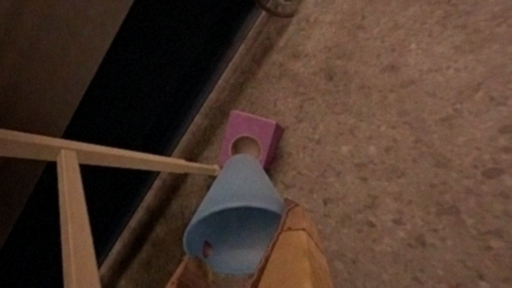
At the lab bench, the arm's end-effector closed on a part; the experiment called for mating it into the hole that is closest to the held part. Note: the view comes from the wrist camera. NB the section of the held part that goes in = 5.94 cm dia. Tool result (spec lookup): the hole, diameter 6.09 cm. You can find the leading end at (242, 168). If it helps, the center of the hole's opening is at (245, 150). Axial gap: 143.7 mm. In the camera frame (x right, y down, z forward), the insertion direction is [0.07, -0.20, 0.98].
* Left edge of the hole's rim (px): (230, 150)
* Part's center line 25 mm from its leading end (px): (242, 182)
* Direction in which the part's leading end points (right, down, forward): [-0.07, -0.48, 0.87]
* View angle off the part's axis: 37°
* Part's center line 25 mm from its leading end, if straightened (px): (239, 176)
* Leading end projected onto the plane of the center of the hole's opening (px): (252, 143)
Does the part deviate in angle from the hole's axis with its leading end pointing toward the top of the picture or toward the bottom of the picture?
Up
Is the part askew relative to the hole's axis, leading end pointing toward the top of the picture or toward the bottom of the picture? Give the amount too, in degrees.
17° up
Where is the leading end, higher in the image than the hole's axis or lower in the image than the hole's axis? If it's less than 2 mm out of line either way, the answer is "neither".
Higher
